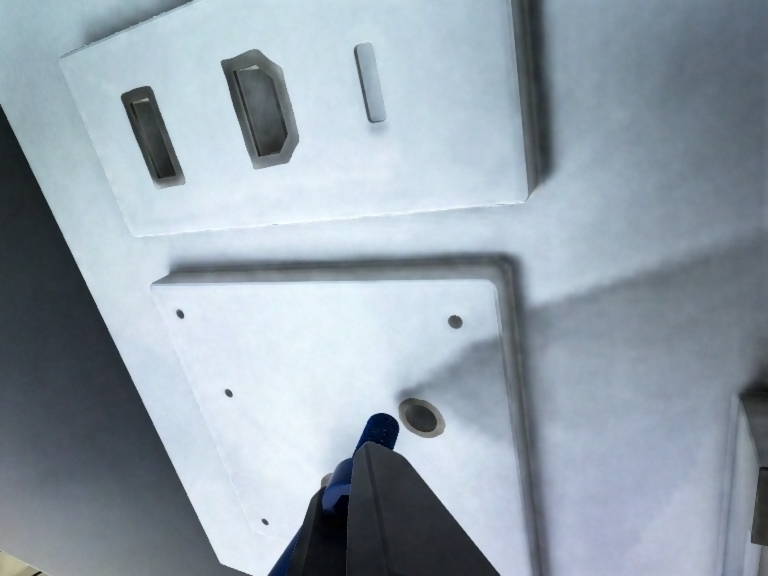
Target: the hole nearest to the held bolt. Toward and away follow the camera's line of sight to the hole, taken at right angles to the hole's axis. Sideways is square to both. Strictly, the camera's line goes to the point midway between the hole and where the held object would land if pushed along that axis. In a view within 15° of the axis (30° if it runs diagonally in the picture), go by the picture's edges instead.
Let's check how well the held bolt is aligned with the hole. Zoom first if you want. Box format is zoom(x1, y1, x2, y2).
zoom(330, 350, 460, 480)
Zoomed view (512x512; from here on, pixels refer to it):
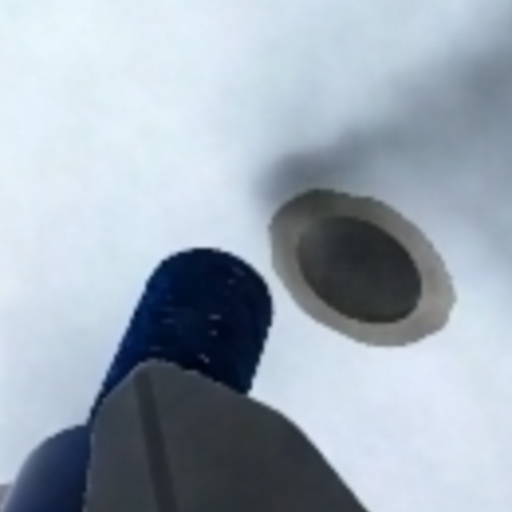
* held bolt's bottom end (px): [210, 300]
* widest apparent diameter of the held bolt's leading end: 130 px
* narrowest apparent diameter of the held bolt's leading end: 108 px
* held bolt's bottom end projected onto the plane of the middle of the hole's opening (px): [256, 228]
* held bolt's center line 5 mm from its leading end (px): [193, 346]
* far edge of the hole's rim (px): [333, 309]
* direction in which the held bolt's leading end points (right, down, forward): [0.21, -0.30, 0.93]

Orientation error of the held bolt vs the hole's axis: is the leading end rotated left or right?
left

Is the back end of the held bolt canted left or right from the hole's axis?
right
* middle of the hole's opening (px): [358, 270]
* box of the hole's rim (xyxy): [296, 215, 421, 324]

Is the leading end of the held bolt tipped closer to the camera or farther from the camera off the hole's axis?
farther
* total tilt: 16.0°
